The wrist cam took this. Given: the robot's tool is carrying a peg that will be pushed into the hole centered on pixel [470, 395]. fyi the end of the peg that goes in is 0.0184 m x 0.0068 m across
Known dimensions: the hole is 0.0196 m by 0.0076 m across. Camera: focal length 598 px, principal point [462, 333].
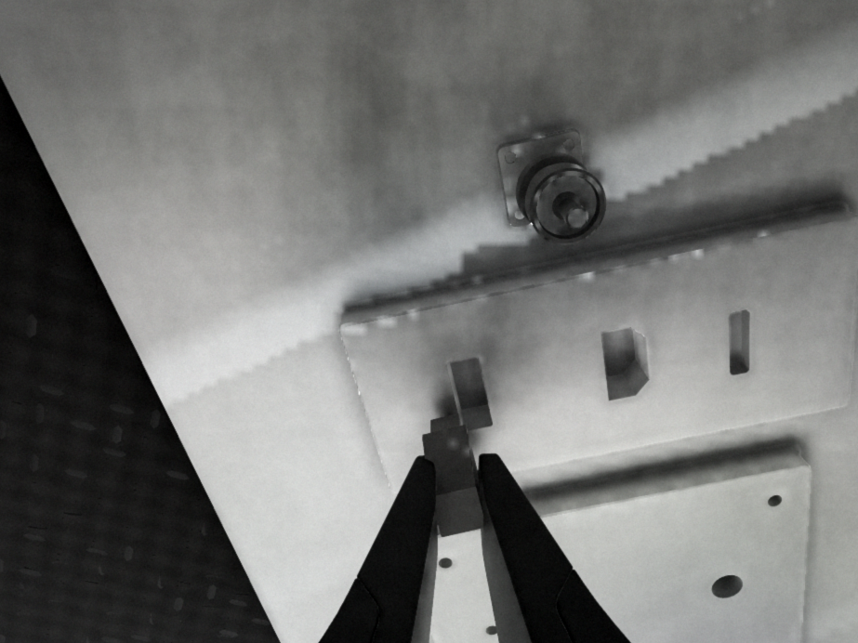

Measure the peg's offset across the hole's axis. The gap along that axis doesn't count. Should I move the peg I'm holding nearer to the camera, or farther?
I should move it nearer.
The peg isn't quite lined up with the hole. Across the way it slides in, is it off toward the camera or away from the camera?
away
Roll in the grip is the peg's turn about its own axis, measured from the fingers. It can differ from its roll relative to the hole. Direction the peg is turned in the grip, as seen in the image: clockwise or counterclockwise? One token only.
counterclockwise
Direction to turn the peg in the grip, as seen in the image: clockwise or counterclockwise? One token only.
clockwise
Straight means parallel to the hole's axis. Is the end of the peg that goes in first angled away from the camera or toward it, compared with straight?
away
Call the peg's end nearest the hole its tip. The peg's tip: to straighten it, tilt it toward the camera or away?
Toward, by 7.7°.
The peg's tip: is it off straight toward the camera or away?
Away, by 7.7°.
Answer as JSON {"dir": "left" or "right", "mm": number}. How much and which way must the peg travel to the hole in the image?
{"dir": "right", "mm": 5}
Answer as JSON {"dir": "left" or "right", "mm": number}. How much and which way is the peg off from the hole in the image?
{"dir": "left", "mm": 5}
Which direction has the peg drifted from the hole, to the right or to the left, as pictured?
It has drifted to the left.
